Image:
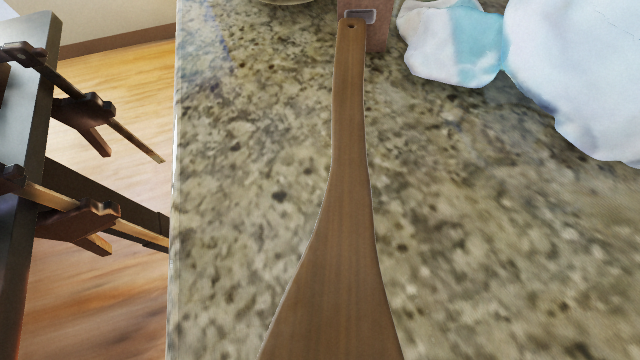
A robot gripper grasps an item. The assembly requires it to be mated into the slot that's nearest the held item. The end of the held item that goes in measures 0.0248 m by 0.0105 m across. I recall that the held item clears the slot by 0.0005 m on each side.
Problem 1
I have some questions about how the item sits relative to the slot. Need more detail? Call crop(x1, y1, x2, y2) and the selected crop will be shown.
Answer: crop(290, 0, 400, 110)
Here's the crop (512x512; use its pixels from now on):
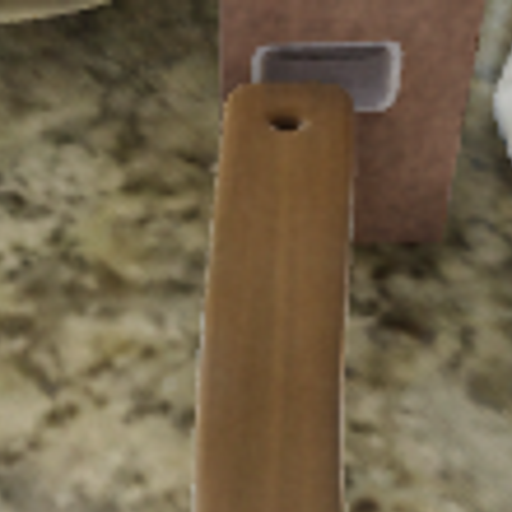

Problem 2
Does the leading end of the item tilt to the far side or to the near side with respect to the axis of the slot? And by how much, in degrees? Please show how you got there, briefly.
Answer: Leading end at [288, 104]
50 mm back along its center line: [284, 237]
If it were straight, that would be at [286, 268]
The difference has a component of 30.1 px to the near side
At about 5.33 px/mm, that's 30.1 / 5.33 = 5.6 mm
Its back end leans asin(5.6 / 50) = 6° that way, so its leading end points to the far side
So: 6 deg to the far side

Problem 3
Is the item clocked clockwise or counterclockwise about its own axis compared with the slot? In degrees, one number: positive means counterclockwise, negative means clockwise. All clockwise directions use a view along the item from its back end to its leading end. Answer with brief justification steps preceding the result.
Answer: Across its leading end, its midline runs from [244, 104] to [332, 104]
Matched to the slot, that would run from [244, 105] to [333, 103]
So it's rolled about 1° clockwise
So: -1

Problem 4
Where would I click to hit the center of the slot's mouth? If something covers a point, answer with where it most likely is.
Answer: [325, 78]

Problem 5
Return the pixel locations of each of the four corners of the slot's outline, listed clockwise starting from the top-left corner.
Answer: [260, 49], [394, 45], [387, 107], [259, 110]

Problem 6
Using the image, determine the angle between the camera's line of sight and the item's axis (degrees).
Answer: 22

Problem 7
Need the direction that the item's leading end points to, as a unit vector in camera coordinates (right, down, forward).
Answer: [0.09, -0.83, 0.55]

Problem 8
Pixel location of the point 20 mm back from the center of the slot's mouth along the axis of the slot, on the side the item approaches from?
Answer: [325, 138]

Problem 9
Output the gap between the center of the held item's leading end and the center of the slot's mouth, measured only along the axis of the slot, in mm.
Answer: 6.0

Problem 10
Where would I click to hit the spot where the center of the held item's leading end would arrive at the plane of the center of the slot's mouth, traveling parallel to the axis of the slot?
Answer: [288, 87]
